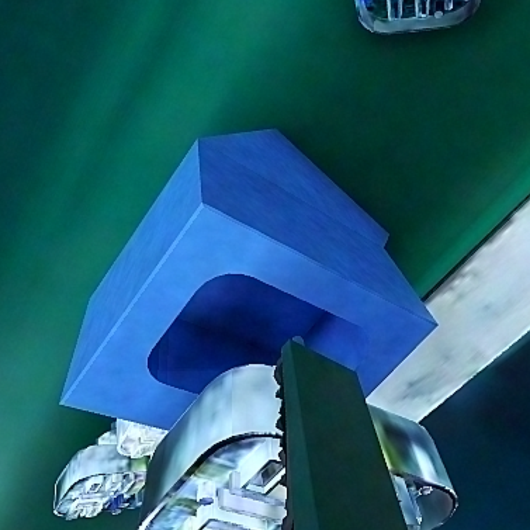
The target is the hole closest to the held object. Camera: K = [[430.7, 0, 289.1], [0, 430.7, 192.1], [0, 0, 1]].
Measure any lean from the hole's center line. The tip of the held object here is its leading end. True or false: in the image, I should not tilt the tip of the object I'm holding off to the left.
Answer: False
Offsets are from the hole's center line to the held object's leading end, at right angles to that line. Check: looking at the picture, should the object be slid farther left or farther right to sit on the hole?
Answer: Farther left
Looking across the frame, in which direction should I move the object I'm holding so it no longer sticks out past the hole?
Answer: To the left.
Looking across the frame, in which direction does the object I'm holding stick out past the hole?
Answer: To the right.
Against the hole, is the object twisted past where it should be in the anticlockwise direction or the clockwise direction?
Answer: anticlockwise
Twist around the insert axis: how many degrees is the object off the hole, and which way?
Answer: 2°, counterclockwise
